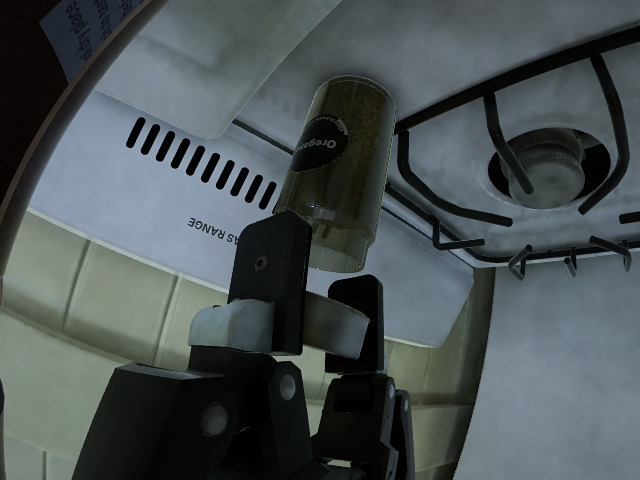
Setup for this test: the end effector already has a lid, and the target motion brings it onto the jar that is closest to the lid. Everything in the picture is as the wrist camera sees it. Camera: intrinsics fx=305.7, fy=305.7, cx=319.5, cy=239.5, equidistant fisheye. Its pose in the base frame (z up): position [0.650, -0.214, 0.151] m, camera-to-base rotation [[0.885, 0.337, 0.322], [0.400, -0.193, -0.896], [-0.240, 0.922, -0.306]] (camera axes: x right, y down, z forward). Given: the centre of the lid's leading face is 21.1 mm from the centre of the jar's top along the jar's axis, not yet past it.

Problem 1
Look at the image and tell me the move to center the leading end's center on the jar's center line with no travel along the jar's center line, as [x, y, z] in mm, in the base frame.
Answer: [7.3, -19.2, 0.0]

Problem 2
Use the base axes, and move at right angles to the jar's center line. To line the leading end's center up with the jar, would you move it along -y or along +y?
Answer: -y

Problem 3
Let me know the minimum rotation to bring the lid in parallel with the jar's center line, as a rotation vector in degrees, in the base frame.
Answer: [2, 3, 0]

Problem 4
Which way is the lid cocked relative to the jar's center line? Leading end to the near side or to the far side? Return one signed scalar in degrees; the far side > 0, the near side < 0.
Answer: 3

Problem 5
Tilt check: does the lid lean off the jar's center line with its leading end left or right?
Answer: Right

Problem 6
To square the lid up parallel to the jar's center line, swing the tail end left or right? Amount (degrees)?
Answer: Right, 3°

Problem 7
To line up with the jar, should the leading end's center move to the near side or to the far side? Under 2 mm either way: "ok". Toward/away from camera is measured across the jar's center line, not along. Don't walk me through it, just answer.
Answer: Far side

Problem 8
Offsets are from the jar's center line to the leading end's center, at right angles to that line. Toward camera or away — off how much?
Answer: 20.5 mm toward the camera.

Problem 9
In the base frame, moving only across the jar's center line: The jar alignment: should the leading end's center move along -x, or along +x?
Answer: +x

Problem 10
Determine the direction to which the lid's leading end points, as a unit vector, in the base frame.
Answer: [0.06, -0.03, -1.00]
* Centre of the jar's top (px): [316, 258]
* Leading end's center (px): [303, 302]
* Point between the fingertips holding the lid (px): [321, 252]
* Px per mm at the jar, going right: 2.4
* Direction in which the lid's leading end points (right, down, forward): [0.28, -0.89, 0.35]
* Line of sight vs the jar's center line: 76°
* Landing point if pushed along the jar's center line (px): [318, 243]
